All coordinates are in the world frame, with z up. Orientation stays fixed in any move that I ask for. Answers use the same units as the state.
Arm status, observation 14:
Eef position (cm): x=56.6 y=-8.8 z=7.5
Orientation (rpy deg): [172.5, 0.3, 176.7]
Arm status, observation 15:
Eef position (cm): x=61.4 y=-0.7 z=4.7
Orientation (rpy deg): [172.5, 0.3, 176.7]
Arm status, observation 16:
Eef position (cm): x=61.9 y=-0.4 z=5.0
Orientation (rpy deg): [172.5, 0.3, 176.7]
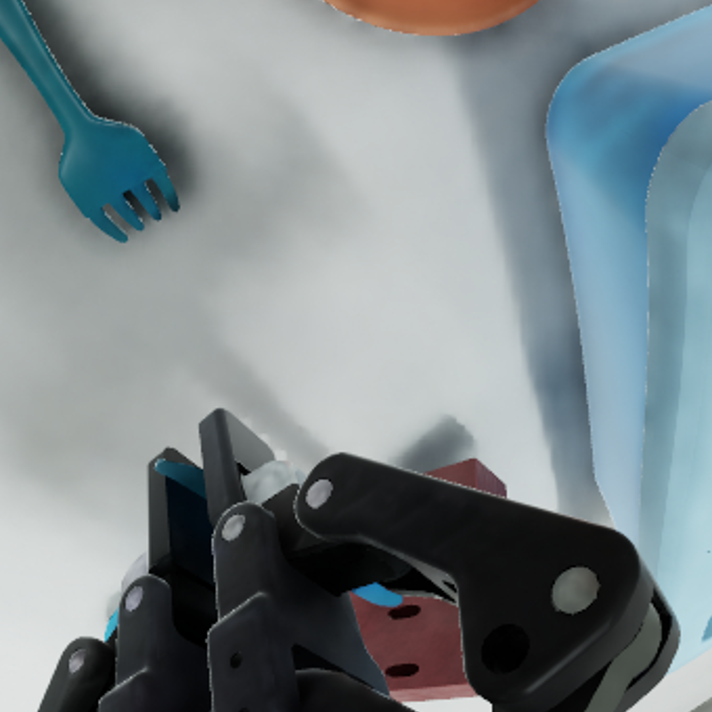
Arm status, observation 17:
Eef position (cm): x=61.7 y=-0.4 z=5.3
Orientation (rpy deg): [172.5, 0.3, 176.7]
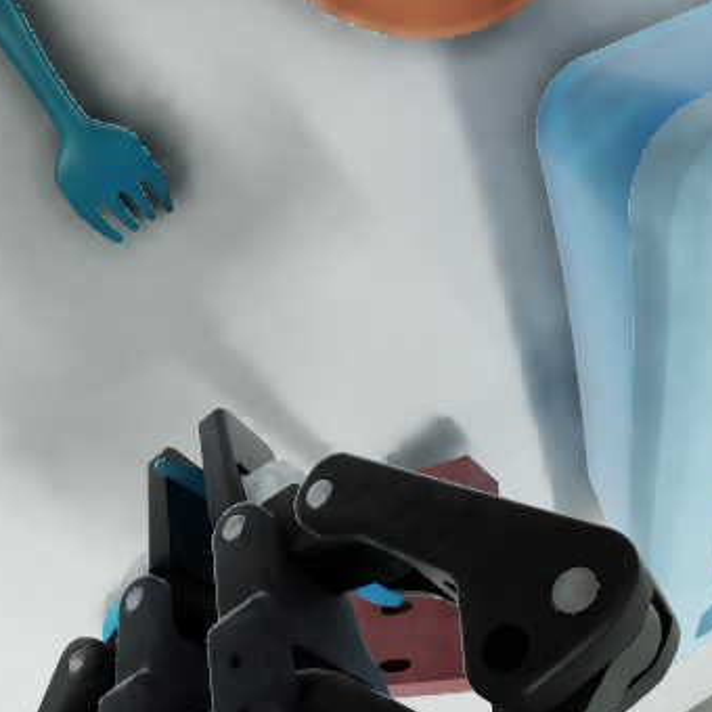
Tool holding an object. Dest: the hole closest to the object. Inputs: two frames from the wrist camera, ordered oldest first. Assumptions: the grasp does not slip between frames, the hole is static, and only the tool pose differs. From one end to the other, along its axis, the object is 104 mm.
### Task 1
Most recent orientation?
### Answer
[172.5, 0.3, 176.7]
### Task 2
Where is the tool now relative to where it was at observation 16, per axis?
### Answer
x=-0.2 y=0.0 z=0.3
